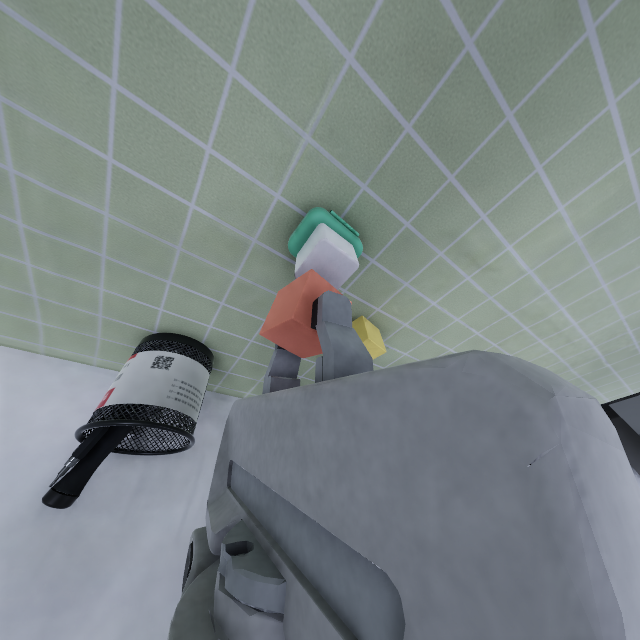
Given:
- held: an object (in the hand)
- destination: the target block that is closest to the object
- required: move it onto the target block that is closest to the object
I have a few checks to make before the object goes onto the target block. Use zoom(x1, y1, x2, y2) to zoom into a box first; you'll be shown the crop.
zoom(200, 190, 390, 380)
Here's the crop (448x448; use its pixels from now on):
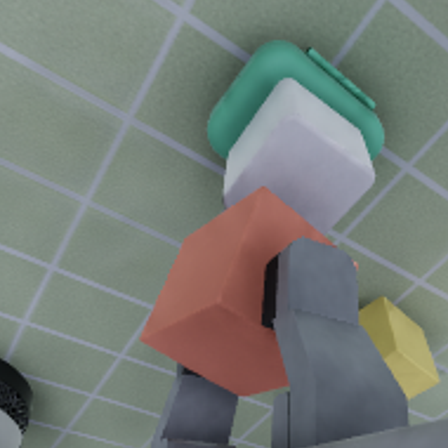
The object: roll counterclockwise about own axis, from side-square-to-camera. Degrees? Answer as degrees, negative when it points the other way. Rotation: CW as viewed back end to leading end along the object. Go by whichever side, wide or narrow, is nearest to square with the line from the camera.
-31
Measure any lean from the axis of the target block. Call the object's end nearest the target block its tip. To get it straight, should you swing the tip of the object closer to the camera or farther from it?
farther
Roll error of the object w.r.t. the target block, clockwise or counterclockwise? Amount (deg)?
Clockwise, 8°
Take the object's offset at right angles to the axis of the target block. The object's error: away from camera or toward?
Away from the camera.
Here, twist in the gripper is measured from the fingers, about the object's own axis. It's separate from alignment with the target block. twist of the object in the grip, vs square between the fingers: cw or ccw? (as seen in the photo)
cw
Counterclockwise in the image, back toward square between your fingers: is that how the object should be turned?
Yes
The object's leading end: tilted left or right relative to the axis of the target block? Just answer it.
Right
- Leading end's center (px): (270, 250)
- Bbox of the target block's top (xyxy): [216, 109, 384, 256]
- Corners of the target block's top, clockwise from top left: (289, 109), (384, 176), (308, 256), (216, 205)
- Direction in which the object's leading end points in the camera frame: [0.23, -0.83, 0.52]
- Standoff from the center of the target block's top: 10.8 mm
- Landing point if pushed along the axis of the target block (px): (268, 226)
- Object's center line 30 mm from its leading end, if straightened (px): (277, 331)
